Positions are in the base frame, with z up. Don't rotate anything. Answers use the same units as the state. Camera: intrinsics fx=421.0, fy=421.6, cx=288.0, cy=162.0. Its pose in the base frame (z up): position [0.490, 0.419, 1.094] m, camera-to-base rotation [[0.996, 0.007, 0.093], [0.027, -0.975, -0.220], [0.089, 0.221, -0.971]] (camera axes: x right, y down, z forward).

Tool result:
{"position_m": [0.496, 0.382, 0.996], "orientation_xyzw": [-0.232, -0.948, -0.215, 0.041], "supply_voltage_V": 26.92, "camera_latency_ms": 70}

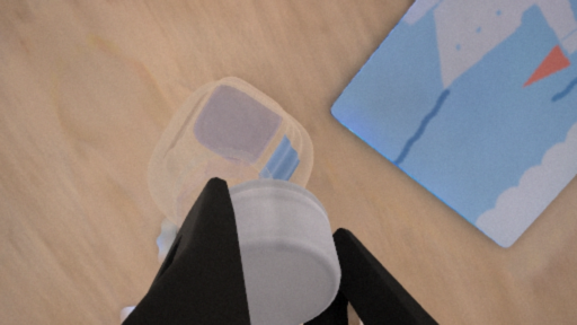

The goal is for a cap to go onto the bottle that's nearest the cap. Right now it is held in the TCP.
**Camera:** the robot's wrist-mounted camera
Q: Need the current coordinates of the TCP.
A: [0.496, 0.382, 0.996]
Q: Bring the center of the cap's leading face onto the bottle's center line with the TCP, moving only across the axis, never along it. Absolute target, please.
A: [0.485, 0.381, 0.996]
